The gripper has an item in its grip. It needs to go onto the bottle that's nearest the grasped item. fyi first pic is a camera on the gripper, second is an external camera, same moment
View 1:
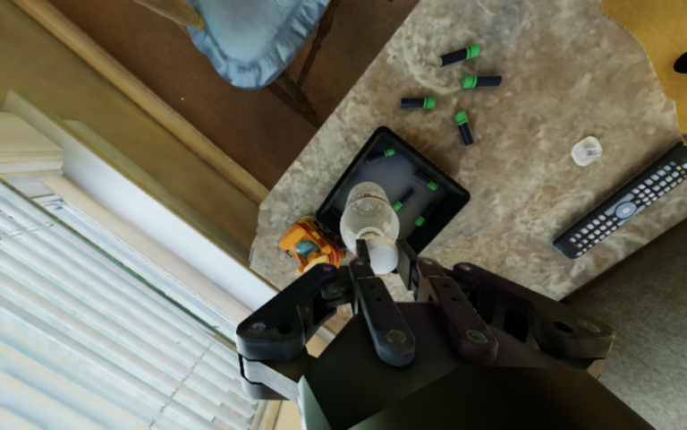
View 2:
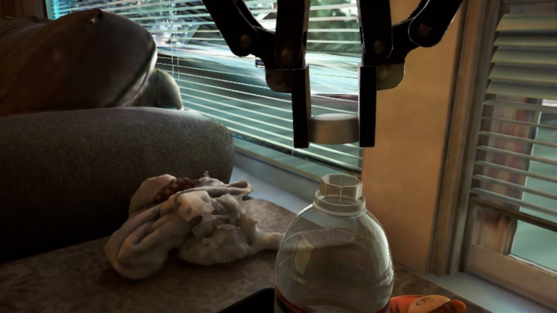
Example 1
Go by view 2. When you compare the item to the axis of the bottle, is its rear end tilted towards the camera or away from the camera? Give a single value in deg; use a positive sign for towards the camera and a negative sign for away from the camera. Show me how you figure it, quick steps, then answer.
If it were straight, the item would be seen about 77° from end-on
It's seen about 79° from end-on
Its rear end leans 79 - 77 = 2° away from the camera, so its leading end points towards the camera
Answer: -2
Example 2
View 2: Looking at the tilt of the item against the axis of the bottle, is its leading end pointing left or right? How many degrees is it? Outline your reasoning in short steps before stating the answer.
Leading end at (334, 139)
10 mm back along its center line: (334, 118)
If it were straight, that would be at (336, 118)
The difference has a component of 2.0 px left
At about 2.09 px/mm, that's 2.0 / 2.09 = 1.0 mm
Its rear end leans asin(1.0 / 10) = 6° that way, so its leading end points right
Answer: Right, 6 degrees
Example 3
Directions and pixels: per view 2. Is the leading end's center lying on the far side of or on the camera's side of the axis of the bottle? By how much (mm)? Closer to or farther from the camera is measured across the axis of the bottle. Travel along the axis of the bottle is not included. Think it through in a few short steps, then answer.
View 2: leading end at (334, 139), bottle at (341, 180)
View 1: leading end at (379, 252), bottle at (370, 247)
Let g be the gap along the axis, d the offset away from view 2's camera, and s the offset to the right in view 2
s ≈ -5.3 mm
In view 2 it looks 19.6 mm out along the axis: 0.95 g + 0.32 d = 19.6
In view 1 it looks 3.8 mm out along the axis: 0.43 g + 0.89 d - 0.11 s = 3.8
Solving: g = 23.2 mm, d = -7.6 mm
Answer: Camera's side, 7.6 mm
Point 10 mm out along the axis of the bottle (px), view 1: (371, 253)
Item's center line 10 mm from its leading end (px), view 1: (381, 258)
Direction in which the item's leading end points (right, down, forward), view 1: [-0.01, -0.33, 0.95]
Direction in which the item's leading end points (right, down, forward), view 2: [0.05, 0.97, 0.23]
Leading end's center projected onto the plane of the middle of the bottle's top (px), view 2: (330, 184)
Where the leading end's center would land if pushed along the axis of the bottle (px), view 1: (377, 240)
